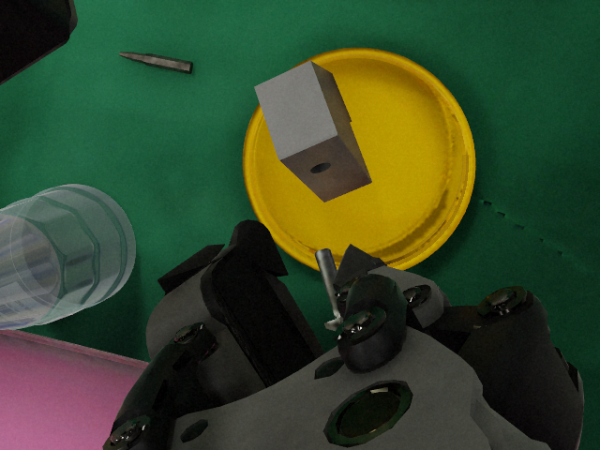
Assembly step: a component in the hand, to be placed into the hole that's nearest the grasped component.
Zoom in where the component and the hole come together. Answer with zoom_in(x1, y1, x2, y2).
zoom_in(210, 80, 420, 290)
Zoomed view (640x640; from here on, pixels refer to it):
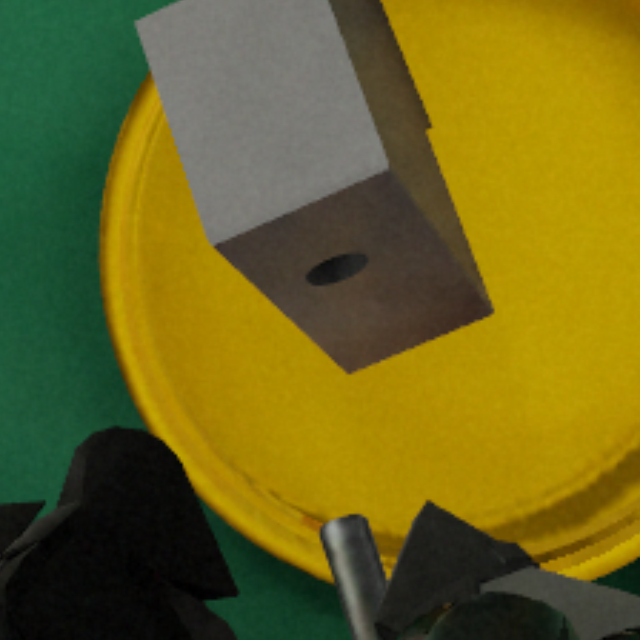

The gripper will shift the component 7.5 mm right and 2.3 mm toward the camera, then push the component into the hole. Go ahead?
Not yet. Tilt the component's tail end 7° toward the camera, pivoting on its leading end. Then make that move, and push it straight in.
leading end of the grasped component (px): [340, 520]
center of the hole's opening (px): [337, 269]
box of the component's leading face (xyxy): [316, 511, 364, 528]
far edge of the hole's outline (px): [340, 281]
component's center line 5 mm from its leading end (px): [357, 570]
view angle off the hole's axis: 68°
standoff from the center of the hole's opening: 23.1 mm
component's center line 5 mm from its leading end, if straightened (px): [357, 569]
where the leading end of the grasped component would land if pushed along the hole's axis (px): [266, 303]
